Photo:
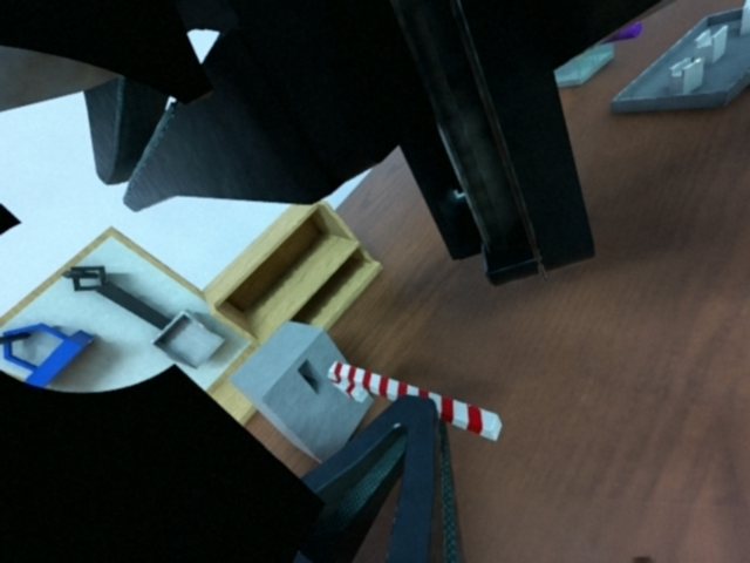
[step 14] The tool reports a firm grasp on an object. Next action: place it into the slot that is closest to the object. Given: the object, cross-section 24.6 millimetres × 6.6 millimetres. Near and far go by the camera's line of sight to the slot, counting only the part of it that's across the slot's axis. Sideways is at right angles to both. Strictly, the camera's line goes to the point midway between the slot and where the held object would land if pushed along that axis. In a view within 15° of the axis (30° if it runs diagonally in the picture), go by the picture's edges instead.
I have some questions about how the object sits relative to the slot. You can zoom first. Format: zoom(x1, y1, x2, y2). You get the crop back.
zoom(170, 190, 480, 500)
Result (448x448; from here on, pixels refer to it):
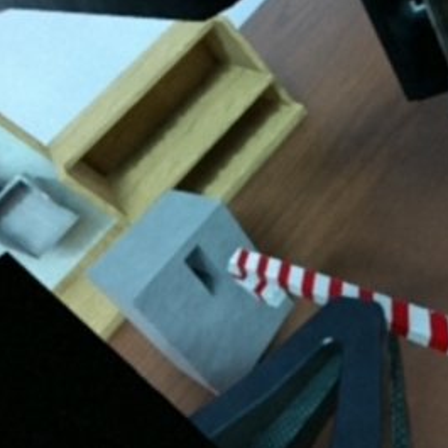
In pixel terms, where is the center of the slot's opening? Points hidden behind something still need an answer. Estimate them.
(206, 271)
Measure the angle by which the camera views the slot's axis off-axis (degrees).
39°
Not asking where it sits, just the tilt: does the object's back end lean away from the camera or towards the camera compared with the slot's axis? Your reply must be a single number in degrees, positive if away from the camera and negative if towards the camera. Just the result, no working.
-1
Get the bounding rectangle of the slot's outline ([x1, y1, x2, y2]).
[183, 243, 227, 298]
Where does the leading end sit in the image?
(236, 269)
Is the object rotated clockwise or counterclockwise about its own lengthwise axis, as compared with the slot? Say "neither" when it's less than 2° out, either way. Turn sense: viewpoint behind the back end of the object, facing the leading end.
neither
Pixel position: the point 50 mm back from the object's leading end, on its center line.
(331, 306)
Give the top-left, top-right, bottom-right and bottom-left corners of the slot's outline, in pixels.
(197, 243), (227, 281), (214, 298), (183, 260)
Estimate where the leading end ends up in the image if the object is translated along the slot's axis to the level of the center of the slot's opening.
(191, 252)
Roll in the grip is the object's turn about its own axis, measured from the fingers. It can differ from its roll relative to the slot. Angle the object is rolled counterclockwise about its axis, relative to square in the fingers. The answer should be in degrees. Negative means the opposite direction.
1
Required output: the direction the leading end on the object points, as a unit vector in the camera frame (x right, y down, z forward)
[-0.71, -0.02, 0.70]
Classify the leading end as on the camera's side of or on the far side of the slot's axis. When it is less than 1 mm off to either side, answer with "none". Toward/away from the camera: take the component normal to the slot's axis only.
camera's side
